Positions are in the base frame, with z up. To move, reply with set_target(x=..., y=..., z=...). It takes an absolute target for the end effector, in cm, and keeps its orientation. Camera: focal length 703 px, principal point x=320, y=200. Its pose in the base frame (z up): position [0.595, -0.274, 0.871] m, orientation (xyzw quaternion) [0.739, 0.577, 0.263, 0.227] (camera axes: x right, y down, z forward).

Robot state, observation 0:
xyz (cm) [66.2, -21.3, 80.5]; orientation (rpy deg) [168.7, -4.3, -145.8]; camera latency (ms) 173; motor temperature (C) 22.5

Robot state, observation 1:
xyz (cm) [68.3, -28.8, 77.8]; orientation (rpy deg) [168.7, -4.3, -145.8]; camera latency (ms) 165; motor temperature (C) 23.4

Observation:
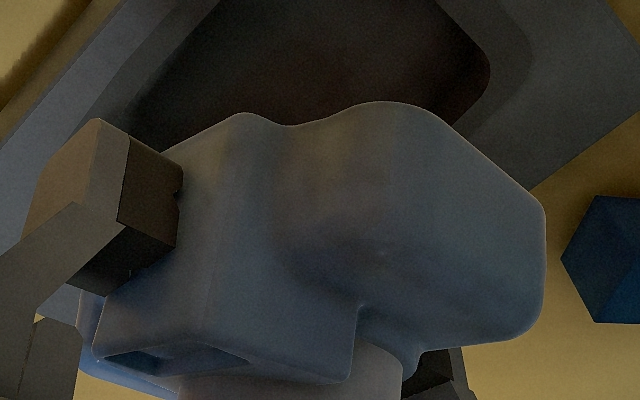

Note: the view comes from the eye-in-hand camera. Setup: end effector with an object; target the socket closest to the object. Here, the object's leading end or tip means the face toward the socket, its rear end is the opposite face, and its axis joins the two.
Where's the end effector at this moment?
[68.3, -28.8, 77.8]
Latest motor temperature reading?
23.4 C
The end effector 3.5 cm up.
set_target(x=68.3, y=-28.8, z=81.3)
